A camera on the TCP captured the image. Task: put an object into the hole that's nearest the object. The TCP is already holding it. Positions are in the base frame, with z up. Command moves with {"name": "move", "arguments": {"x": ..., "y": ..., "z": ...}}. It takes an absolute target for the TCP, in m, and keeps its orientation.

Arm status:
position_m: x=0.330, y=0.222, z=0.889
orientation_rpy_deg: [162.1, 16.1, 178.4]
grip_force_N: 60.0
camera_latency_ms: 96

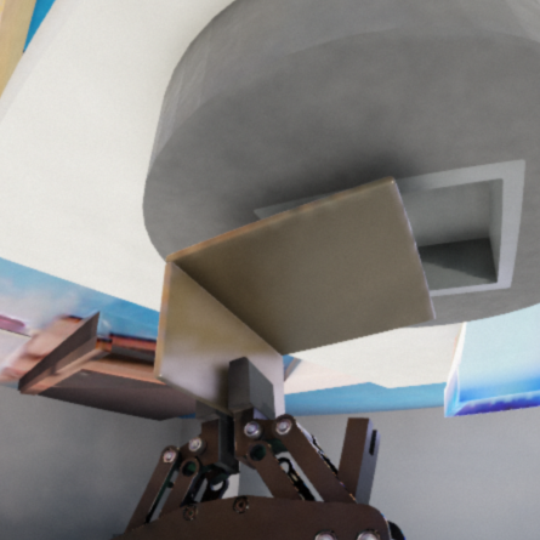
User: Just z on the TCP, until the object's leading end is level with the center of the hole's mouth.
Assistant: {"name": "move", "arguments": {"x": 0.330, "y": 0.222, "z": 0.868}}

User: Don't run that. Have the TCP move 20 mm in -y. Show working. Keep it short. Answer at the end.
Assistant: Now at x=0.330, y=0.222, z=0.889
Move by x=0.000, y=-0.020, z=0.000
x: 0.330 + 0.000 = 0.330
y: 0.222 - 0.020 = 0.202
z: 0.889 + 0.000 = 0.889
So: {"name": "move", "arguments": {"x": 0.330, "y": 0.202, "z": 0.889}}
